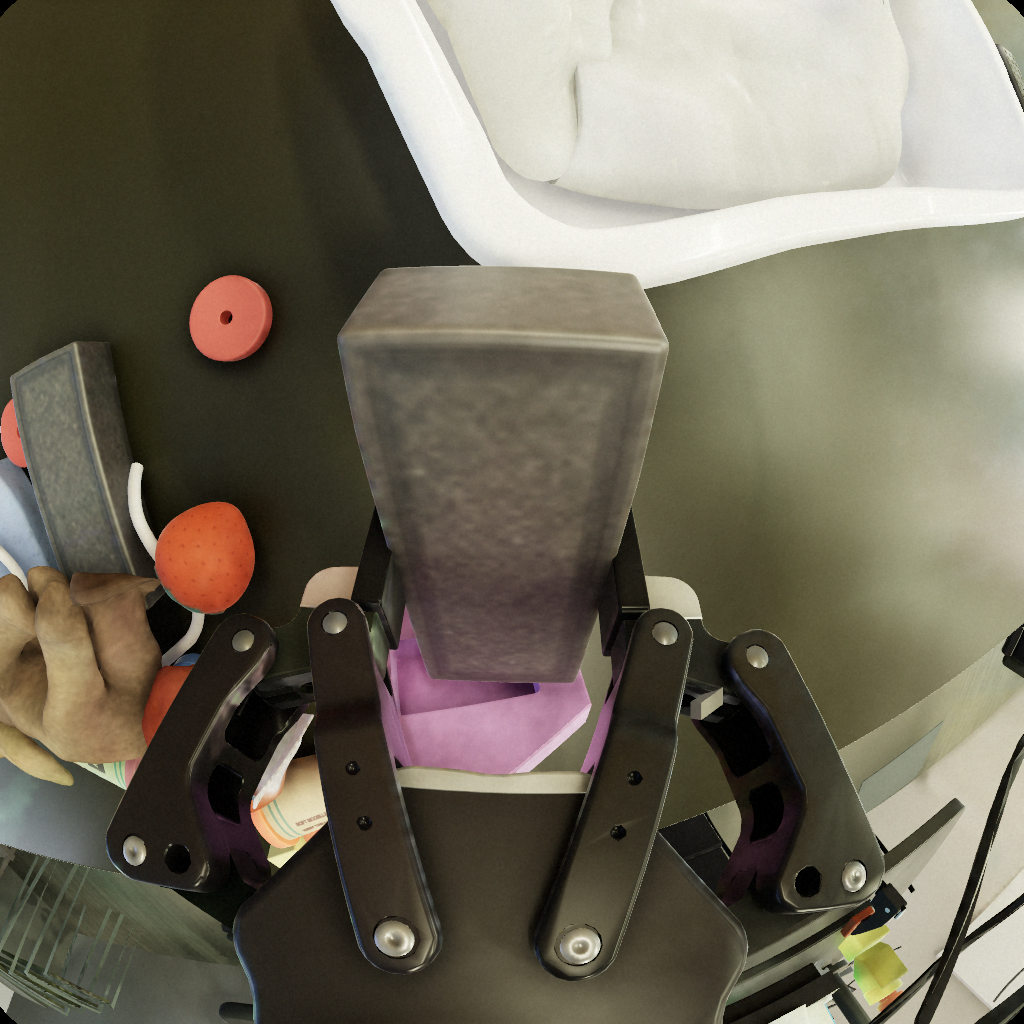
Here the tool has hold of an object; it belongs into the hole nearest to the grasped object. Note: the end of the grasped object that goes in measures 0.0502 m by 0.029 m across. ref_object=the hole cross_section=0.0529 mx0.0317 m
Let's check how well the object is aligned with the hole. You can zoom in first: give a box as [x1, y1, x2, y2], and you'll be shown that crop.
[180, 130, 800, 750]
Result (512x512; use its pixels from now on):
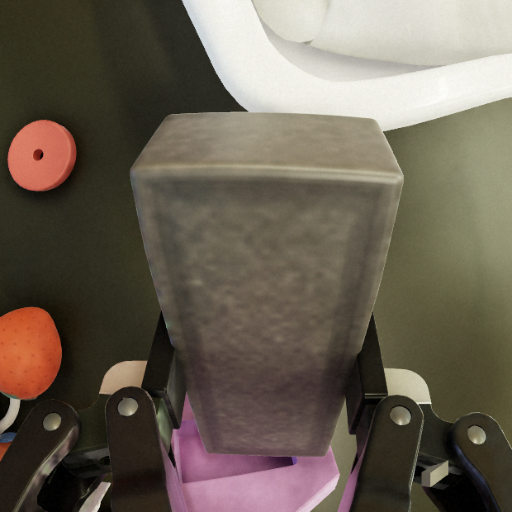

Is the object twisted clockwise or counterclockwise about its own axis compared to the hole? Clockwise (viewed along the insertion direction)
Clockwise

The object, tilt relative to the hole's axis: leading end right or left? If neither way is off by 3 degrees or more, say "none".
none

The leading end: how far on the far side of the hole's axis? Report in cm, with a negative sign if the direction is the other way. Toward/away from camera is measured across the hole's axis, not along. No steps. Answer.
0.06

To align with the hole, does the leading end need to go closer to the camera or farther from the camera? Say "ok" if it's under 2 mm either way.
ok

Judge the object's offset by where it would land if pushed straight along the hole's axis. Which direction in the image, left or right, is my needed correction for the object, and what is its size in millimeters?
Left, 15.9 mm

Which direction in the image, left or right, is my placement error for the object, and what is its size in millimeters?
Right, 15.9 mm

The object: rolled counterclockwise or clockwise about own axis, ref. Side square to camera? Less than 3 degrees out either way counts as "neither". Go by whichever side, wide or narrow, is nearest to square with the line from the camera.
neither

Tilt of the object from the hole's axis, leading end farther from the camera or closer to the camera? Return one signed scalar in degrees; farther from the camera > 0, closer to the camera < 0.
3

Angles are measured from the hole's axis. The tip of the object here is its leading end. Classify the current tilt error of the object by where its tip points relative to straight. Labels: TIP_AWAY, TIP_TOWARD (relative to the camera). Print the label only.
TIP_AWAY

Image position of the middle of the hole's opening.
(232, 443)

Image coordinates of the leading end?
(267, 426)

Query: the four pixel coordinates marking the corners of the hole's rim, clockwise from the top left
(172, 422), (282, 405), (298, 464), (177, 484)

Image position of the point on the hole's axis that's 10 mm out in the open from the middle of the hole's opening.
(230, 433)

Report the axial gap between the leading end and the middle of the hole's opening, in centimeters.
1.18

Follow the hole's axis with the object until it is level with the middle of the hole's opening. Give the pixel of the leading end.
(267, 439)

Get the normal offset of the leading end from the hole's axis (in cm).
1.59
